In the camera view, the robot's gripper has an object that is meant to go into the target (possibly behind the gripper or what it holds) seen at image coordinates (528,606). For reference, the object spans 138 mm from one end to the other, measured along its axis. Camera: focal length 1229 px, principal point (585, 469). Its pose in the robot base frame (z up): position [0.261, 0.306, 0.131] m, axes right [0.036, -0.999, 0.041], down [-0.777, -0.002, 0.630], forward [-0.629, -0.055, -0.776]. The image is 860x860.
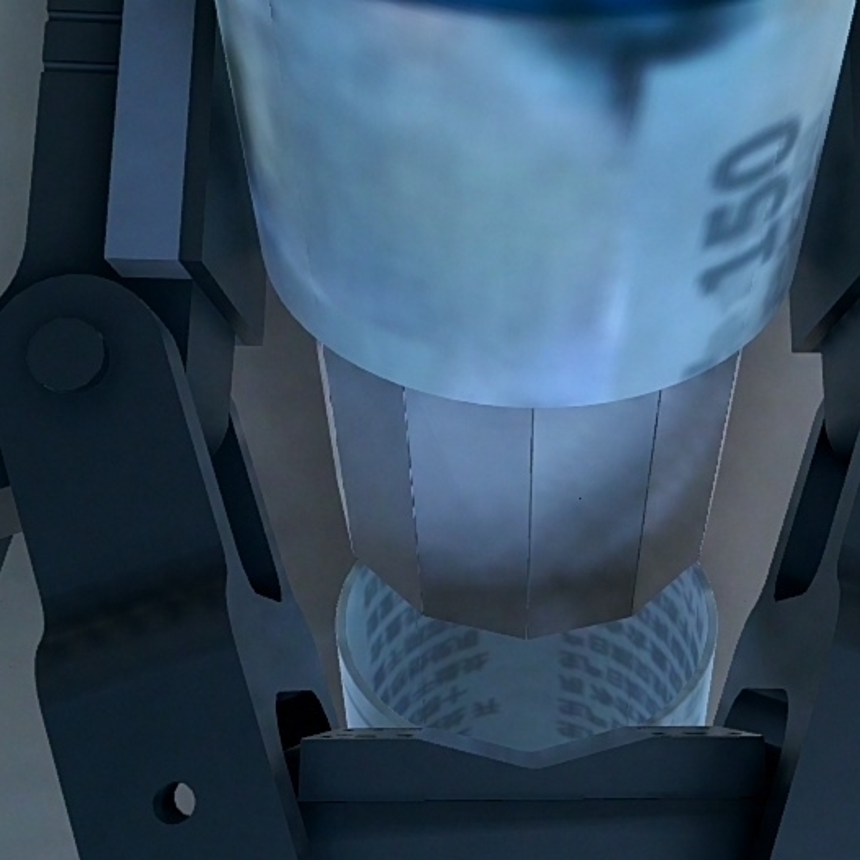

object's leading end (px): (528, 481)
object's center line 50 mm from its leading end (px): (536, 65)
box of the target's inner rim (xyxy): [345, 490, 707, 752]
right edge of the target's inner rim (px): (708, 607)
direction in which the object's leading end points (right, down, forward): [-0.05, 0.66, 0.75]
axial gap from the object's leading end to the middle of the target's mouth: 22.6 mm
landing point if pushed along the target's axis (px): (526, 626)
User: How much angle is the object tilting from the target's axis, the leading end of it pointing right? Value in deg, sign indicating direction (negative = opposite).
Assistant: 0
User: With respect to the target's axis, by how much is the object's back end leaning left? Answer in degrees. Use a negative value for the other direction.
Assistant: 0
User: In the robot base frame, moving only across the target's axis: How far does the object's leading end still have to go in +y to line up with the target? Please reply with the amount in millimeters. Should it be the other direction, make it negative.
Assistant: -0.2
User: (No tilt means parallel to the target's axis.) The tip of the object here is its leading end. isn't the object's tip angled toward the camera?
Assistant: no
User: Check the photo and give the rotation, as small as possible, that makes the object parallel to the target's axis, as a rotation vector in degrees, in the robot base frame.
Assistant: [0, 9, 0]
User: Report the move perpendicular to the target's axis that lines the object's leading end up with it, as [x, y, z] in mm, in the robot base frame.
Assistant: [0.0, -0.2, -3.3]
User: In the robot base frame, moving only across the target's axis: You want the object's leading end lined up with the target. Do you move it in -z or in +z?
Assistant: -z
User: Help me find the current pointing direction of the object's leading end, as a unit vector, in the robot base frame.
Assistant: [-0.99, 0.01, -0.16]
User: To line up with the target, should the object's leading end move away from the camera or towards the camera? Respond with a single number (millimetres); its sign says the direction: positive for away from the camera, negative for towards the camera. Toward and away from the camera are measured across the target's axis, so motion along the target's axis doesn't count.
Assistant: 3.3
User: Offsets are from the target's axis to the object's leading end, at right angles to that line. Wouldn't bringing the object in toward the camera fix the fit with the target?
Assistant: No
